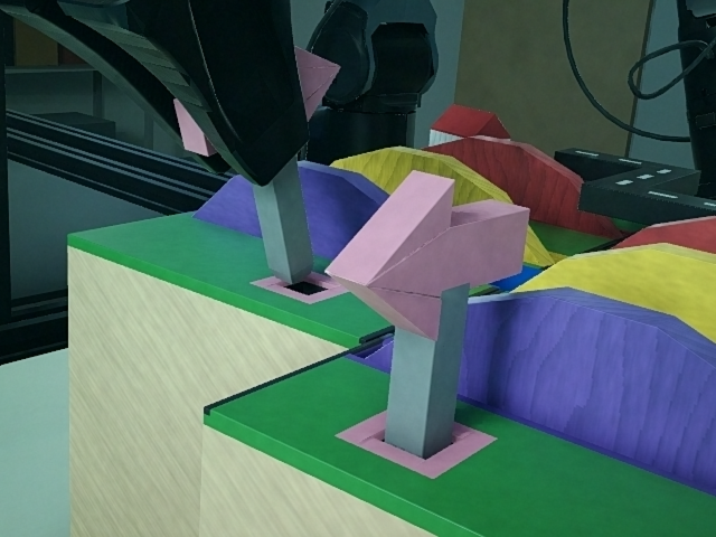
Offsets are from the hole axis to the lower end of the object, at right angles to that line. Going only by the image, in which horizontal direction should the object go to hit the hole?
Rightward

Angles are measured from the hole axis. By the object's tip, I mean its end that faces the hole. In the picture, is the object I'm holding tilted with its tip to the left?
No

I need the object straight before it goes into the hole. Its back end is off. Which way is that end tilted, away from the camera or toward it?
Toward the camera.

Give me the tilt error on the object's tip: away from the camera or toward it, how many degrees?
Away from the camera, 14°

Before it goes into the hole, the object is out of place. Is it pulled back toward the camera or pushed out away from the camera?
Pushed out

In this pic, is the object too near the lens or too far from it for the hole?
Too far
